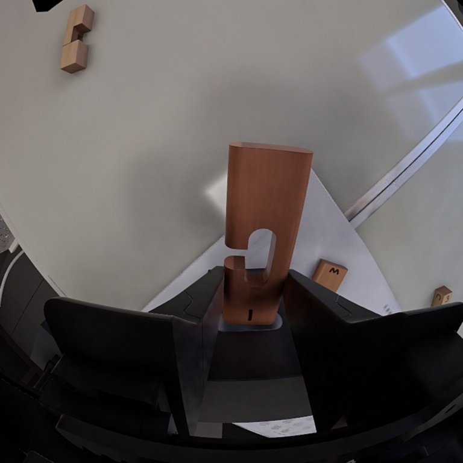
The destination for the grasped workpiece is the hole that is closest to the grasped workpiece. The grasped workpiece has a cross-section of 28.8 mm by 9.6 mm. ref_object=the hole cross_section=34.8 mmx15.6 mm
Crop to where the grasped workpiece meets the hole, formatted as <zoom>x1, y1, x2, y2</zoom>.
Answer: <zoom>120, 110, 380, 370</zoom>
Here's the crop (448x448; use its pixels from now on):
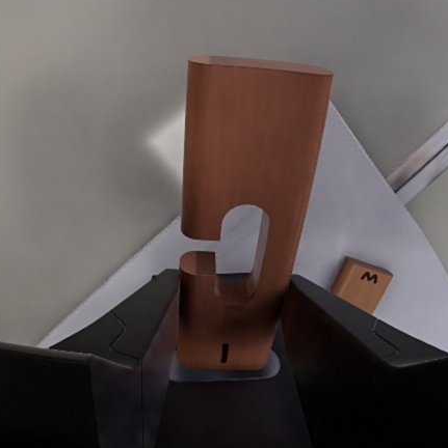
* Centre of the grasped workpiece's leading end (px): (221, 357)
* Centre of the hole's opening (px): (221, 363)
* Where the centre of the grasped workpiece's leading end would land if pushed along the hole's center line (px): (221, 366)
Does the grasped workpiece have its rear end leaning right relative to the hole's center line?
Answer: Yes
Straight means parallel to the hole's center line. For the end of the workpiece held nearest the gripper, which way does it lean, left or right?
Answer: right
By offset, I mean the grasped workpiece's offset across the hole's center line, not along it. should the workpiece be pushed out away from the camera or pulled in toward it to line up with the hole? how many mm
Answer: pushed out away from the camera, 1.6 mm
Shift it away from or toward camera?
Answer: Away
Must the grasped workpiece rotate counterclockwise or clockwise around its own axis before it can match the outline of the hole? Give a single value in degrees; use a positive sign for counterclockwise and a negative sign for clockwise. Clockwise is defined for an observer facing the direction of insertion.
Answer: 1
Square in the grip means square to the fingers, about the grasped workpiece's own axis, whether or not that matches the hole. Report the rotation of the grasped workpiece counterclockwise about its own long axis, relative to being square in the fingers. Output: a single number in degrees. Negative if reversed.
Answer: 0
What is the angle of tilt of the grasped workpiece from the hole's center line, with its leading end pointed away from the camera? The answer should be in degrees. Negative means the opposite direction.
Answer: 15
